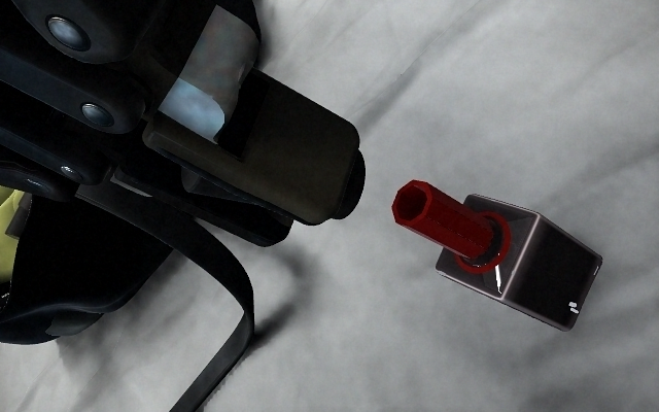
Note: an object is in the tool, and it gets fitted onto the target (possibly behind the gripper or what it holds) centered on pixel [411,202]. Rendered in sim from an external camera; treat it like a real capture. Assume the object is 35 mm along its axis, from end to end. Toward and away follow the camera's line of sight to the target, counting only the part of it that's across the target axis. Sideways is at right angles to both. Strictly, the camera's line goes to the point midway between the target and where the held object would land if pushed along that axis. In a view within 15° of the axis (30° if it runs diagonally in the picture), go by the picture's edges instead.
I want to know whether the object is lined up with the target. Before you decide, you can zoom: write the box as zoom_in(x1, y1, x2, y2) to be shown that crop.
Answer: zoom_in(260, 80, 480, 300)
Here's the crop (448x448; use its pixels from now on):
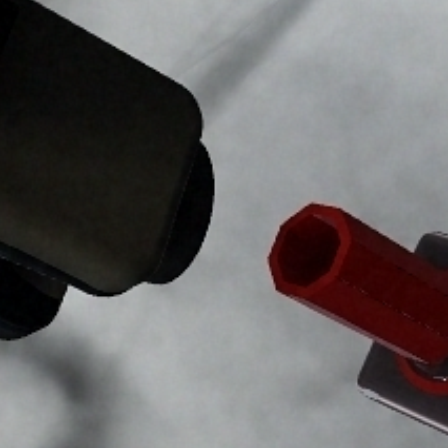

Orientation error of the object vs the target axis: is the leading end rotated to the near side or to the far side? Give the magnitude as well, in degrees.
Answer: 6.9 degrees to the near side

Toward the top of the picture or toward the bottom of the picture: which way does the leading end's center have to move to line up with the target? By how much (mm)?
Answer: 3.4 mm up

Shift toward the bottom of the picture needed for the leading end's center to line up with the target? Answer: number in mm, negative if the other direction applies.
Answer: -3.4

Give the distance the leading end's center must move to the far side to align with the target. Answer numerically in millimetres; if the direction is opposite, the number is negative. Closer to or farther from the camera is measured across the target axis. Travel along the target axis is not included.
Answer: 1.4

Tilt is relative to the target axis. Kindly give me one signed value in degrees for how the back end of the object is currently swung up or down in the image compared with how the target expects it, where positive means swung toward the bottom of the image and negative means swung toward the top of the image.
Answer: +13.2°

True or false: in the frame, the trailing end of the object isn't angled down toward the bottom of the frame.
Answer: False

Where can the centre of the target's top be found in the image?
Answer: [308, 249]

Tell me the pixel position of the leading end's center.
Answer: [172, 209]

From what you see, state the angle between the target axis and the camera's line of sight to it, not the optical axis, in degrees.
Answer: 44.9

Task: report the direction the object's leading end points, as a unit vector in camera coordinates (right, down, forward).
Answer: [0.85, 0.17, 0.49]

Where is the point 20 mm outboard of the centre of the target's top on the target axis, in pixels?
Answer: [197, 188]

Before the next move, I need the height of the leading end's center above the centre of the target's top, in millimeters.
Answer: 22.8

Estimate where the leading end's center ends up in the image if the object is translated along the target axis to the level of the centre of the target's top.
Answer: [302, 278]
